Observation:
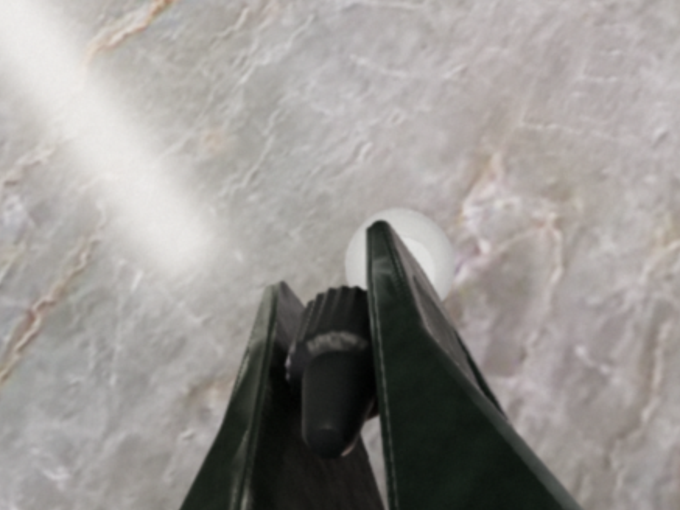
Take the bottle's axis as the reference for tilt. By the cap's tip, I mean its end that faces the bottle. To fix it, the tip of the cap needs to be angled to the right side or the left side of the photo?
It needs to be angled to the left side.
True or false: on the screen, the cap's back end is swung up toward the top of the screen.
False
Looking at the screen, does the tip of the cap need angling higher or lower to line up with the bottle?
Lower
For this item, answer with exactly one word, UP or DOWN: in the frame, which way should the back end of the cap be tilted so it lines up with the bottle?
UP
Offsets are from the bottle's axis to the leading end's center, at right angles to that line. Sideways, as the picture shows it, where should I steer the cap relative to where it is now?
Further right
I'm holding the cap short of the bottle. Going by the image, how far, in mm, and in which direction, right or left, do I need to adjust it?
7.4 mm, right
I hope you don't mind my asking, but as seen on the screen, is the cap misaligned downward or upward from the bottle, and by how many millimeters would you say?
Downward, 6.2 mm
